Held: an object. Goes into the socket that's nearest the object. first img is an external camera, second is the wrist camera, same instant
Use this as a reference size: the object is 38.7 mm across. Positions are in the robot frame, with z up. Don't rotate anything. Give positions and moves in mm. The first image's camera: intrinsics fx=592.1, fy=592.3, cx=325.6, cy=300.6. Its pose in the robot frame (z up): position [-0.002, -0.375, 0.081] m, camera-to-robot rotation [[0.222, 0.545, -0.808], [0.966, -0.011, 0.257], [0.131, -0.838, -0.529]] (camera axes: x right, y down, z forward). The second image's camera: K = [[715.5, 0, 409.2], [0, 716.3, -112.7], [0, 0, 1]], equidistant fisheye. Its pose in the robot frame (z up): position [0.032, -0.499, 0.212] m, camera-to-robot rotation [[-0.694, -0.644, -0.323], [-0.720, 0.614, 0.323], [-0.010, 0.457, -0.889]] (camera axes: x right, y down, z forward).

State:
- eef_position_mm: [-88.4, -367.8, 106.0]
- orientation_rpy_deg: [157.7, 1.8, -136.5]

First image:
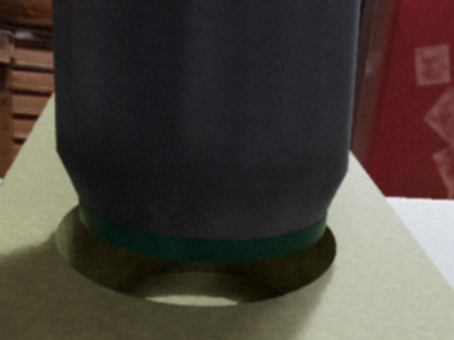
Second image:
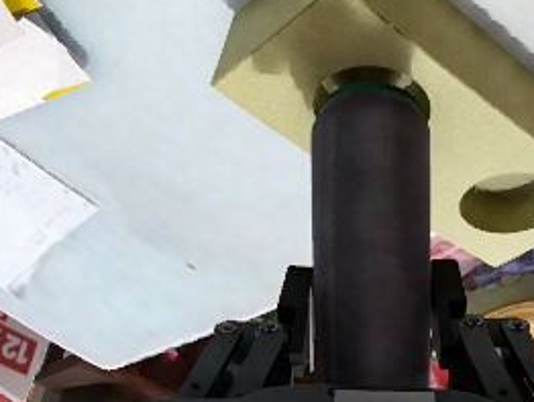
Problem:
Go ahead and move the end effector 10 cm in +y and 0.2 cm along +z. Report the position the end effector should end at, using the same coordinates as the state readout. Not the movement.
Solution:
[-88.4, -267.8, 108.0]
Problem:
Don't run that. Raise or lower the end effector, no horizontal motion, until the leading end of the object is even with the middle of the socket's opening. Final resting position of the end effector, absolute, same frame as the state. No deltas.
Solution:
[-88.4, -367.8, 103.1]
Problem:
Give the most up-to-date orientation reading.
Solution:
[157.7, 1.8, -136.5]
